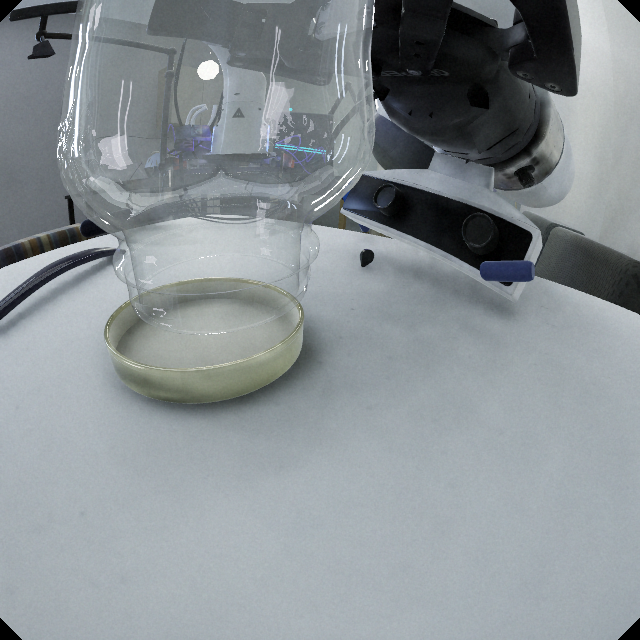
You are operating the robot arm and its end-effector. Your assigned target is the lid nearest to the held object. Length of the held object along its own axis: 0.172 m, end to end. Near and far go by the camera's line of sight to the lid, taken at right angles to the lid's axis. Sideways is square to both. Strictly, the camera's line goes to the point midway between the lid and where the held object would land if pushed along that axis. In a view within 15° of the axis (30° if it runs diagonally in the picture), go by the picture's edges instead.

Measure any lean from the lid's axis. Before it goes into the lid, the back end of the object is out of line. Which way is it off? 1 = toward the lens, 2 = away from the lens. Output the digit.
1
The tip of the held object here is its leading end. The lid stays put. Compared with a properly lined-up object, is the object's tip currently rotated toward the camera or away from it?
The tip is rotated 6° away from the camera.
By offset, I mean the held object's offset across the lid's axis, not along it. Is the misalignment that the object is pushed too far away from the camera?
Yes
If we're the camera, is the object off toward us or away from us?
away from us
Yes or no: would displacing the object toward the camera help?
Yes
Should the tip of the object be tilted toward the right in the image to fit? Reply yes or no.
no
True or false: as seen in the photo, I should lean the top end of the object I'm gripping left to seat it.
False
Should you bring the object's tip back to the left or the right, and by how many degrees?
The left, 2°
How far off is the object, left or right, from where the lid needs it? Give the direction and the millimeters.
6.0 mm right
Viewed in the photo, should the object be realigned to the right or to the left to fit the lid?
Left
